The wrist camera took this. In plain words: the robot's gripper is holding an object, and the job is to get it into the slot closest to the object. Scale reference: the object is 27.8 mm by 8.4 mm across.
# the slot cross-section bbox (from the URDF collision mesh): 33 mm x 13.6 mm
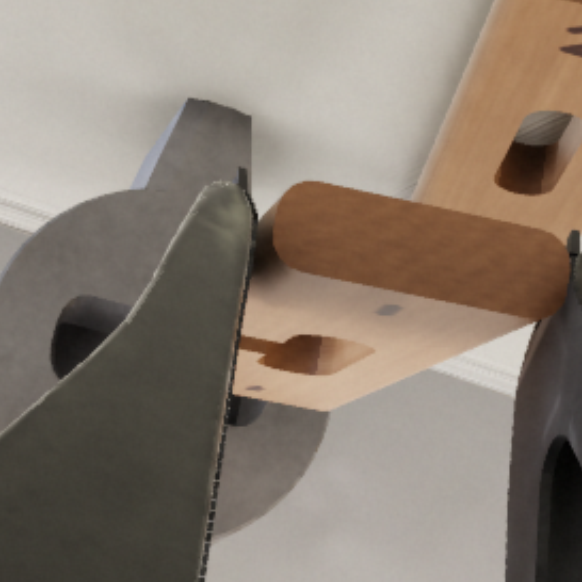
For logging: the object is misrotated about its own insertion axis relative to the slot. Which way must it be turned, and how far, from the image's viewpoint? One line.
clockwise 3 degrees
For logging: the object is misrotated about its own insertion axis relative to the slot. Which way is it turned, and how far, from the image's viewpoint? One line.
counterclockwise 3 degrees
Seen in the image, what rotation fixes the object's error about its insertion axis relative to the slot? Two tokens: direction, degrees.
clockwise 3
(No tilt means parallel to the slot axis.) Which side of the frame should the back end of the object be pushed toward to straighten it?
Right
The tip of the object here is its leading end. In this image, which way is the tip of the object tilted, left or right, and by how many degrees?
Right, 6 degrees
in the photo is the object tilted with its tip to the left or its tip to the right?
right
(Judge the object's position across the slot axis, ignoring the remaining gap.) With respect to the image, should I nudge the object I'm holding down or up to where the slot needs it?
up
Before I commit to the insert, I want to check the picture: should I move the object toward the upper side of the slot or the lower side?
Move it toward the upper side in the picture.
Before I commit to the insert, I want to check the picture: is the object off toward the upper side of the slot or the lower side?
It's off toward the lower side in the picture.
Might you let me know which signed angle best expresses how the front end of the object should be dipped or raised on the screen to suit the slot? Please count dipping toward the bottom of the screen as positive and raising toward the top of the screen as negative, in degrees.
+7°
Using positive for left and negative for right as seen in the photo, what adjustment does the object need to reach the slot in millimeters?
+7 mm
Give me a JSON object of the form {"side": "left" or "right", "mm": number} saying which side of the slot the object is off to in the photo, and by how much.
{"side": "right", "mm": 7}
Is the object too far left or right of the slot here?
right
